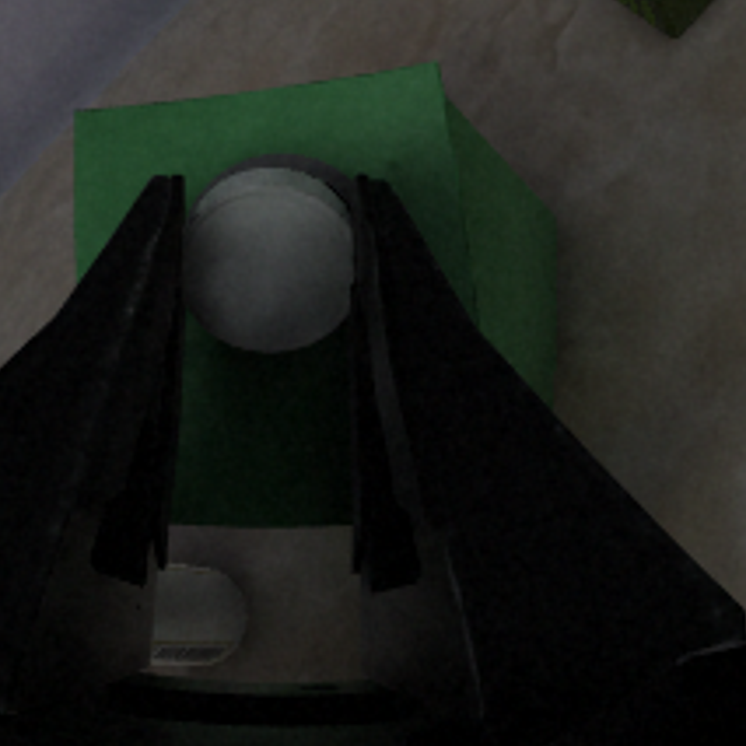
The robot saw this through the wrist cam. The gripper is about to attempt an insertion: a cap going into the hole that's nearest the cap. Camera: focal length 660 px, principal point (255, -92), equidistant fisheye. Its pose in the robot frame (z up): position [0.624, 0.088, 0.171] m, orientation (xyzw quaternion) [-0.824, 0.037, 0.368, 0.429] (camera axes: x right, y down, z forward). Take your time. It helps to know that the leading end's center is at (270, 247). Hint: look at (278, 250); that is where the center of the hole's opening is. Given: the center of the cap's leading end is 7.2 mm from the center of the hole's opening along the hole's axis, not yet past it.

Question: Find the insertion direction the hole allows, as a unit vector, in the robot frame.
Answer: [-0.51, 0.36, -0.78]
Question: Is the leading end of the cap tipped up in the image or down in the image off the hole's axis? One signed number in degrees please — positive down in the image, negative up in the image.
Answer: -20
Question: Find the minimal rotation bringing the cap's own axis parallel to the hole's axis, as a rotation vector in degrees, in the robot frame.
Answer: [-17, -13, 5]
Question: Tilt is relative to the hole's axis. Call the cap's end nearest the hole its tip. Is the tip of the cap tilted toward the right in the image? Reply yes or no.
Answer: no
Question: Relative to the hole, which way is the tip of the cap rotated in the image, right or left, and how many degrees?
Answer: Left, 10 degrees
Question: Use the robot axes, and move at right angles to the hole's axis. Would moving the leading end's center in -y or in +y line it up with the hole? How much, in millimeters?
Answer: -y, 0.4 mm
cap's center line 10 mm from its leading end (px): (270, 267)
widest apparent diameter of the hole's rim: 168 px
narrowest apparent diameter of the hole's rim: 162 px
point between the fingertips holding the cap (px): (271, 208)
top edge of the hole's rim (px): (277, 169)
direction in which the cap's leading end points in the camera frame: [0.03, 0.19, 0.98]
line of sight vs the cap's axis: 19 degrees
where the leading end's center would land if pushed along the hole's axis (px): (279, 248)
